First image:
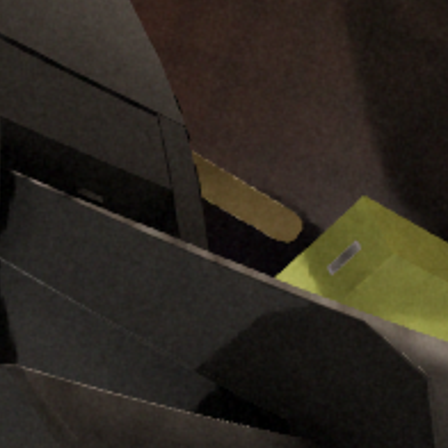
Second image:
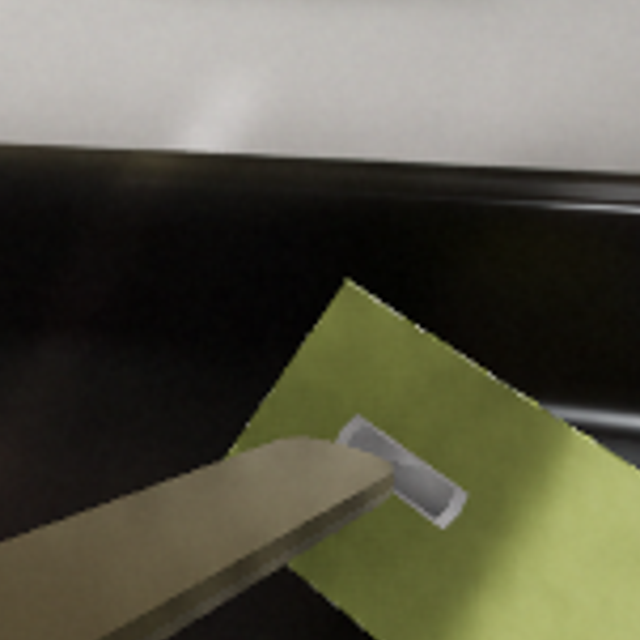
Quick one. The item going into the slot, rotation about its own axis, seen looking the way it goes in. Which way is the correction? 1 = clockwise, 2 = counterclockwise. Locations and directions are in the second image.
1
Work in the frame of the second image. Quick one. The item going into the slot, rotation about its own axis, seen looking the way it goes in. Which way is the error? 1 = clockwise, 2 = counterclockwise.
2
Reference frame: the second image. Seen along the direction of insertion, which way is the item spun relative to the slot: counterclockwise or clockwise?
It's spun counterclockwise.
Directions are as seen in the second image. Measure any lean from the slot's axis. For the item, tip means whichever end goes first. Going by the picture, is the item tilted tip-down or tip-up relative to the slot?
tip-up
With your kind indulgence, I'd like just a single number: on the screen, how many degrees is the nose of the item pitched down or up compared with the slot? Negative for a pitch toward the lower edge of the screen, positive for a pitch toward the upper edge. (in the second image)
+10°
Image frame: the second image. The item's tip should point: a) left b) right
a
